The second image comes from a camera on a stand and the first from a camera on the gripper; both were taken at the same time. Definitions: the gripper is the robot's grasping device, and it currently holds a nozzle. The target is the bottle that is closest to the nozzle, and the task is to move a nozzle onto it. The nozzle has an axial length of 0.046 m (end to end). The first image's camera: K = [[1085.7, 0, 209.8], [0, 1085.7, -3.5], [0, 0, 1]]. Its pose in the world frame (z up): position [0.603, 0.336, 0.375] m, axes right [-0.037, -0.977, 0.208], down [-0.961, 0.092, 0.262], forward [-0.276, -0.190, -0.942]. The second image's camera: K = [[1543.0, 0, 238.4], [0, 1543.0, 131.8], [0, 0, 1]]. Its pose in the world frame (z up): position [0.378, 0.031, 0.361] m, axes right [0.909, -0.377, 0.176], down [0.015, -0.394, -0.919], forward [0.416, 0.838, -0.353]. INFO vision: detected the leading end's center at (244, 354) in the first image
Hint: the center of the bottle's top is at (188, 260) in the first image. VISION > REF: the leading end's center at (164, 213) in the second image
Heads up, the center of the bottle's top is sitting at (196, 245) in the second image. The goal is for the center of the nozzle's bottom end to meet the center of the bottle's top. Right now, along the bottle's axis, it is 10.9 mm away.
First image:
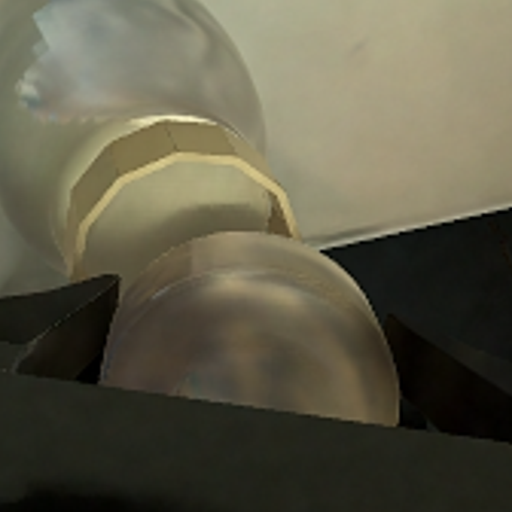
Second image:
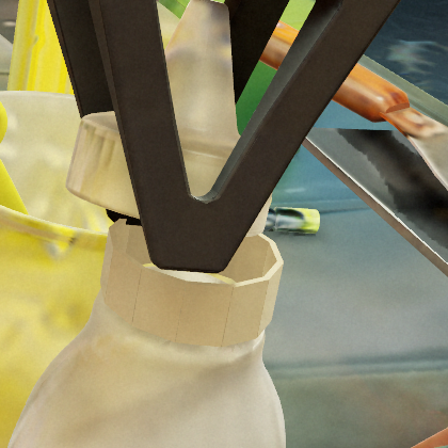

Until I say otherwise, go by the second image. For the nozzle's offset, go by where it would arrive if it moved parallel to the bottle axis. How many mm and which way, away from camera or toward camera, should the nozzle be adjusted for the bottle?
10.8 mm away from the camera.

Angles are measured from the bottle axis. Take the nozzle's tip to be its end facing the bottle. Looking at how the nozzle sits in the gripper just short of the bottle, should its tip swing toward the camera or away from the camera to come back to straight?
Its tip should swing 17° away from the camera.

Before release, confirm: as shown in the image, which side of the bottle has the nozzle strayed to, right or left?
Left

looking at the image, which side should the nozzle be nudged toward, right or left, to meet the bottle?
right
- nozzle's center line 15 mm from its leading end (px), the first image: (241, 402)
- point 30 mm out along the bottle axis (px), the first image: (229, 366)
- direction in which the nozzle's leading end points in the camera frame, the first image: [0.05, -0.15, 0.99]
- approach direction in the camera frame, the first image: [-0.21, -0.26, 0.94]
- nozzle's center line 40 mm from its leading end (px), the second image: (200, 27)
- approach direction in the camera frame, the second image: [-0.18, 0.92, 0.35]
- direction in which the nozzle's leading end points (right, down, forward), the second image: [-0.19, 0.98, 0.07]
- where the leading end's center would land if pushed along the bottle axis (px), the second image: (156, 259)
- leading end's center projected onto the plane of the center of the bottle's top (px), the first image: (228, 317)

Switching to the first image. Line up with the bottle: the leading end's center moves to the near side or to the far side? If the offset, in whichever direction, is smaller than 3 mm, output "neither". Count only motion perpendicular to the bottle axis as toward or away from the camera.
near side
